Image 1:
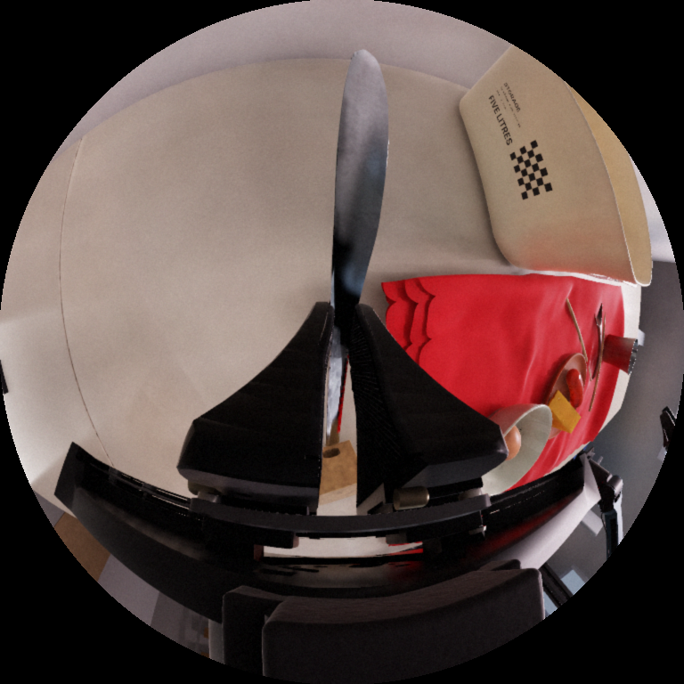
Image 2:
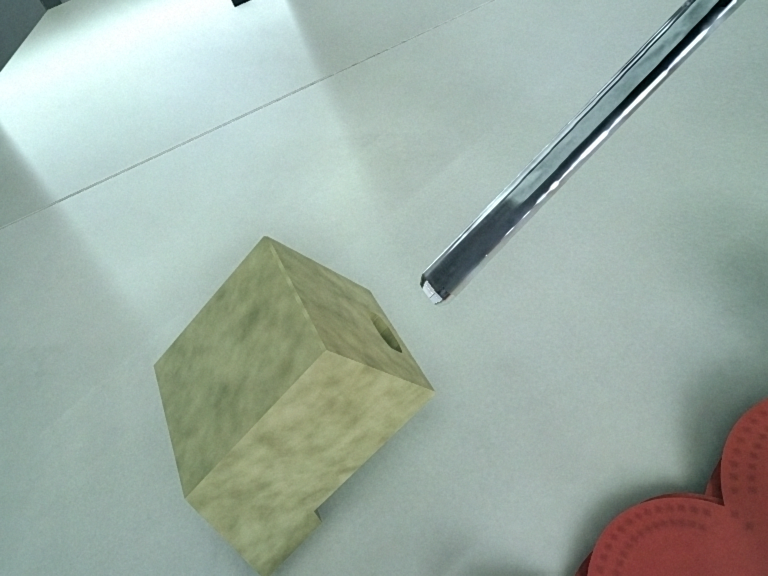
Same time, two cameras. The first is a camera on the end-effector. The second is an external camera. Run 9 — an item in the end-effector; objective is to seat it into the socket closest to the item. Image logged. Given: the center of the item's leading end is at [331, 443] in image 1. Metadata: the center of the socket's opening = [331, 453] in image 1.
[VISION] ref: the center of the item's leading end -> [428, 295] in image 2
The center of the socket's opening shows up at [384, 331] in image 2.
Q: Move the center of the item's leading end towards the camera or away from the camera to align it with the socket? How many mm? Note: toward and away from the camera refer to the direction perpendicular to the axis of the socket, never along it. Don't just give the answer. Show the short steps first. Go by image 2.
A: Image 2: leading end at [428, 295], socket at [384, 331]
Image 1: leading end at [331, 443], socket at [331, 453]
Let g be the gap along the axis, d the offset away from image 2's camera, and s the offset to the right in image 2
s ≈ 1.6 mm
In image 2 it looks 13.5 mm out along the axis: 0.96 g + 0.29 d = 13.5
In image 1 it looks 0.0 mm across the axis (right is positive): -0.88 d + 0.48 s = 0.0
Solving: g = 13.8 mm, d = 0.9 mm
=> towards, 0.9 mm
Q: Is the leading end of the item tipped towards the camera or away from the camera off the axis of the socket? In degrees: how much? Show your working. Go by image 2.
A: If it were straight, the item would be seen about 79° from end-on
It's seen about 78° from end-on
Its tail end leans 79 - 78 = 1° towards the camera, so its leading end points away from the camera
=> away, 1°
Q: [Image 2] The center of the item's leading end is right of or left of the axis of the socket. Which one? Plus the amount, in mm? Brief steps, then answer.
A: Leading end at [428, 295], socket at [384, 331]
Gap along the axis ≈ 13.8 mm
Pushed straight in, it lands at [390, 334]
Its miss has a component of 6.7 px right
Scale that way ≈ 4.12 px/mm
Offset = 6.7 / 4.12 = 1.6 mm
=> right, 1.6 mm
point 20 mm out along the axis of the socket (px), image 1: [331, 442]
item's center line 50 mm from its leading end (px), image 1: [335, 407]
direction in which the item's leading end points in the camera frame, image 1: [-0.07, 0.76, 0.64]
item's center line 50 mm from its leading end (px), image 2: [586, 133]
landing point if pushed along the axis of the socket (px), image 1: [331, 451]
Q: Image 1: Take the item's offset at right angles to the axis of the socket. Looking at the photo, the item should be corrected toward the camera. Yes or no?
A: Yes
